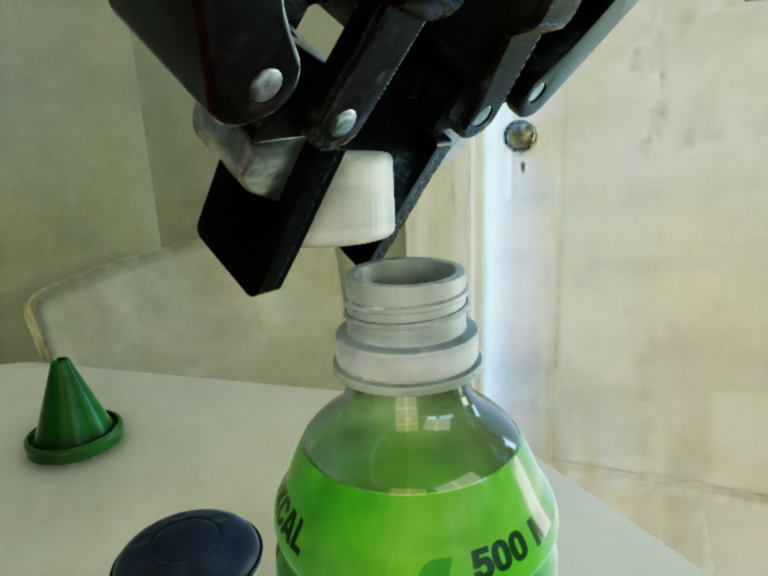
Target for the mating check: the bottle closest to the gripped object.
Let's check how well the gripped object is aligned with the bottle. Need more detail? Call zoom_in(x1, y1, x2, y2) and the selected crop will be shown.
zoom_in(160, 40, 550, 430)
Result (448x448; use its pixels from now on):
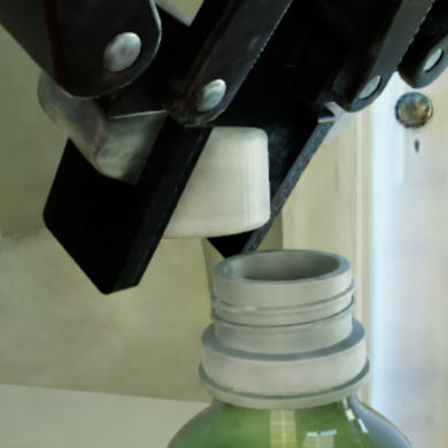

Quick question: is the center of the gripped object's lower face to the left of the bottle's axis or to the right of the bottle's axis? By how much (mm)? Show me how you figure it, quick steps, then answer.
Bottom at (191, 224), bottle at (281, 264)
Gap along the axis ≈ 6.8 mm
Pushed straight on, it lands at (193, 259)
Its miss has a component of 87.9 px to the left
Scale that way ≈ 5.36 px/mm
Offset = 87.9 / 5.36 = 16.4 mm
Final answer: left, 16.4 mm

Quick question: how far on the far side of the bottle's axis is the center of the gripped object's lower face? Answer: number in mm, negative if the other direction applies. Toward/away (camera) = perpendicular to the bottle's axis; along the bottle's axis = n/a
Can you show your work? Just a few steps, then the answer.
Bottom at (191, 224), bottle at (281, 264)
Gap along the axis ≈ 6.8 mm
Pushed straight on, it lands at (193, 259)
Its miss has a component of 9.5 px further from the camera
Scale that way ≈ 1.33 px/mm
Offset = 9.5 / 1.33 = 7.1 mm
Final answer: +7.1
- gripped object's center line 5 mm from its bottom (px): (189, 197)
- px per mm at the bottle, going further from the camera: 1.4
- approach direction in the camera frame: [0.04, 0.96, 0.28]
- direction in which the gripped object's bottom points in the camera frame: [0.03, 0.96, 0.26]
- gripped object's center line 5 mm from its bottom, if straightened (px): (189, 198)
